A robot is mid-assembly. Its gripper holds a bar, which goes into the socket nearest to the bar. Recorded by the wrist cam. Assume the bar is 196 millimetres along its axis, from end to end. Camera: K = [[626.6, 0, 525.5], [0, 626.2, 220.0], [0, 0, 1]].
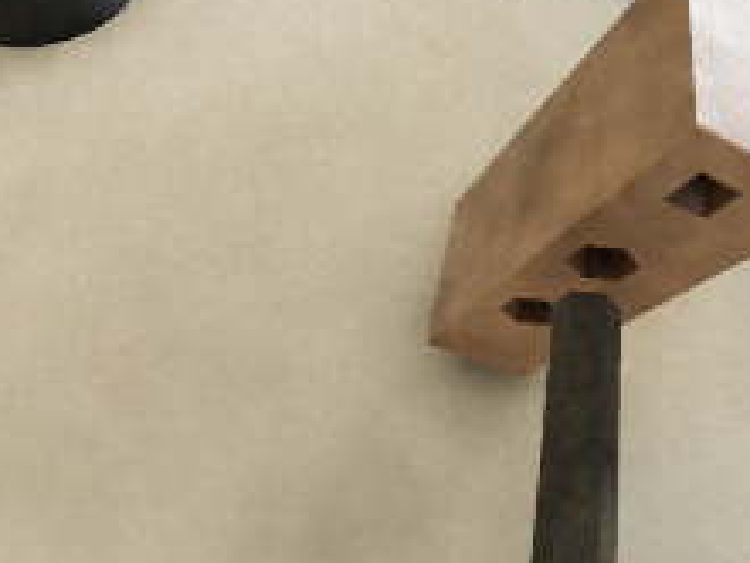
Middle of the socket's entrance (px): (602, 263)
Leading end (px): (587, 306)
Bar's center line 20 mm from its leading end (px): (580, 441)
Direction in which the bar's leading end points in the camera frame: [0.10, -0.81, 0.57]
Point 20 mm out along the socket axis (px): (597, 375)
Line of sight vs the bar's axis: 62.2°
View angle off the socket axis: 58.9°
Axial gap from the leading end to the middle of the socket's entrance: 12.5 mm
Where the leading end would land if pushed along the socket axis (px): (591, 236)

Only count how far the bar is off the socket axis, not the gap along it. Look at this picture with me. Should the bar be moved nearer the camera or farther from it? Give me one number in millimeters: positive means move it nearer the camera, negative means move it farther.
-8.2 mm

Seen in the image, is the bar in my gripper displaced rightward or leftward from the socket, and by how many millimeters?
Leftward, 2.0 mm

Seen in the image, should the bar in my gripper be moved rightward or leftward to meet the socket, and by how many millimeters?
Rightward, 2.0 mm
